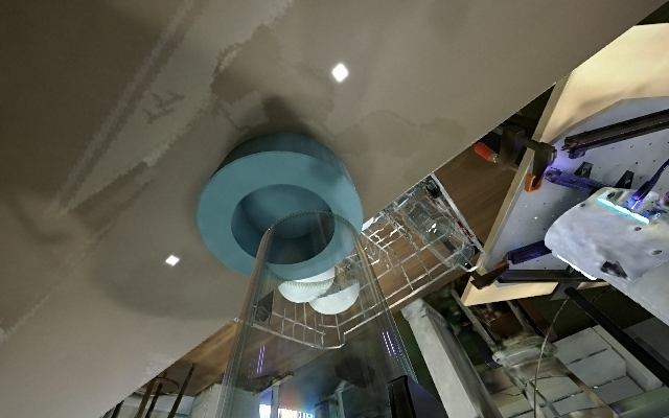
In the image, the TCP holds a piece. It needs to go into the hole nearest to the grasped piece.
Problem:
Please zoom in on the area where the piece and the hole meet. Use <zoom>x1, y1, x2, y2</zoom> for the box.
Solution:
<zoom>90, 98, 410, 418</zoom>
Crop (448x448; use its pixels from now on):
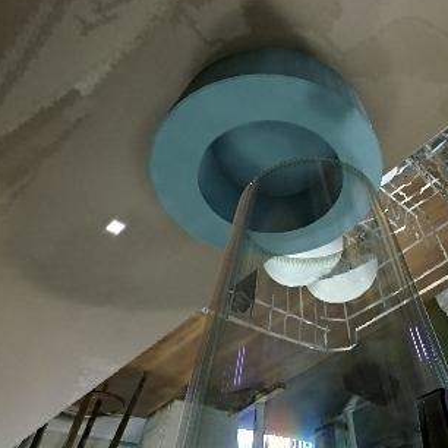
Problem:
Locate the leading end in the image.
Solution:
(310, 213)
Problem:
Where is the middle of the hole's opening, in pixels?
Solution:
(273, 183)
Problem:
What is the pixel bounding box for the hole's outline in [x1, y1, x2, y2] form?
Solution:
[197, 120, 343, 232]
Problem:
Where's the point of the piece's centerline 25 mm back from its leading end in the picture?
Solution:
(313, 257)
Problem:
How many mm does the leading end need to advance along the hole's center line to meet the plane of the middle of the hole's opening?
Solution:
20.5 mm
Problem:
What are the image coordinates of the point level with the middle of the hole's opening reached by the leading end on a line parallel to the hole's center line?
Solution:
(308, 186)
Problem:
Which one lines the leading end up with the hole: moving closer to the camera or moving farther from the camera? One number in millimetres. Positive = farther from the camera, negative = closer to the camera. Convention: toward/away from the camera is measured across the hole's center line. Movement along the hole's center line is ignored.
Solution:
-2.1
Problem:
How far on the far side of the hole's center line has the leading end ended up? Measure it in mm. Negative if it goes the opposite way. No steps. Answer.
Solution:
2.1
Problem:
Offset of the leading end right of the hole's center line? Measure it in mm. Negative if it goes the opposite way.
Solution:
18.0
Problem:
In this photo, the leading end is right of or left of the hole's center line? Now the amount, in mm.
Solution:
18.0 mm right
